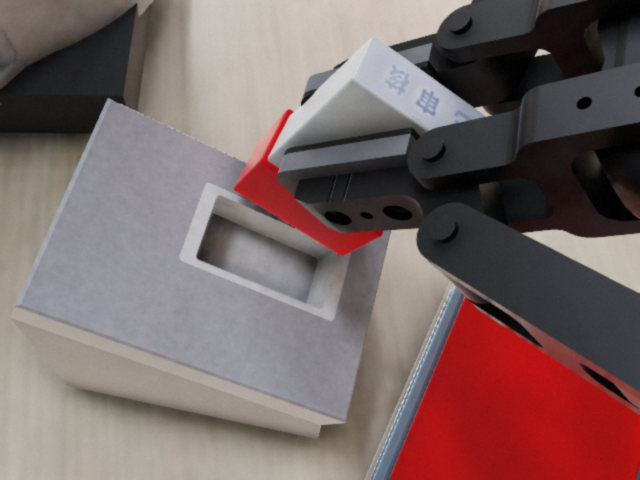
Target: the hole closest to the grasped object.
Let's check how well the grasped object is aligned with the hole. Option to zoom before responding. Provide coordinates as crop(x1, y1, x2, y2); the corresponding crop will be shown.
crop(200, 30, 550, 380)
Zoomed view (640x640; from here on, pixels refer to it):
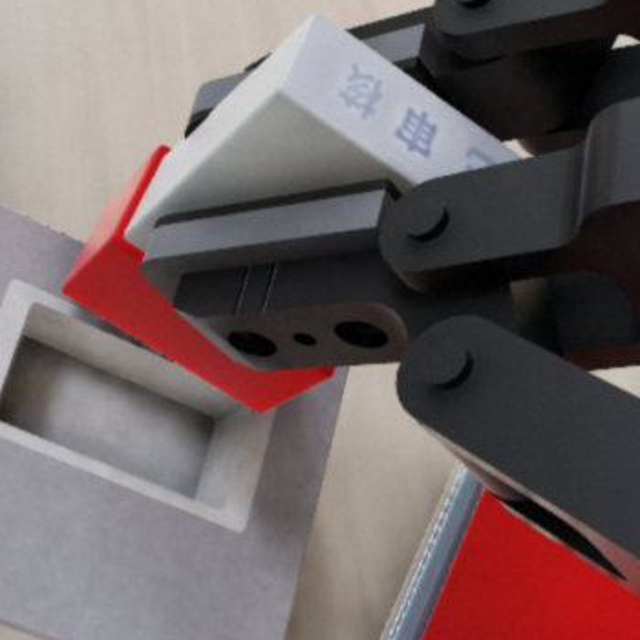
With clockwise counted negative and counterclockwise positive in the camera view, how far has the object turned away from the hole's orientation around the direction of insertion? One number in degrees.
-9°
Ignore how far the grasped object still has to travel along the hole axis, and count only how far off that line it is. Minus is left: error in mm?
7.4 mm
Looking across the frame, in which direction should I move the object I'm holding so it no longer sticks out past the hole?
To the left.
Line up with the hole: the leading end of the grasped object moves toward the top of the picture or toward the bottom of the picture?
Down
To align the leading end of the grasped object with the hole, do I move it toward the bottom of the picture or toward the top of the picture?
Down
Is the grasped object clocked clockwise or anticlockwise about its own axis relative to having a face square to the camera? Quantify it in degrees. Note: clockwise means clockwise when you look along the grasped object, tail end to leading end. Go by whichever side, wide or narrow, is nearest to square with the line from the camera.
23 degrees anticlockwise
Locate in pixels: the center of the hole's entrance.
[129, 407]
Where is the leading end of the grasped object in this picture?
[185, 309]
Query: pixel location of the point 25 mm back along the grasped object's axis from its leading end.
[256, 253]
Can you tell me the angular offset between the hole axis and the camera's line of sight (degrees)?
27
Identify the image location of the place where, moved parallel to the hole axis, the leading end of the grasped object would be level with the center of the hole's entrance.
[174, 317]
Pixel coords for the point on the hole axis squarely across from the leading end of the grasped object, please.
[139, 400]
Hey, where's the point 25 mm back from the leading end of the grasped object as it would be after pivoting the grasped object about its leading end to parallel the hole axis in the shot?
[258, 255]
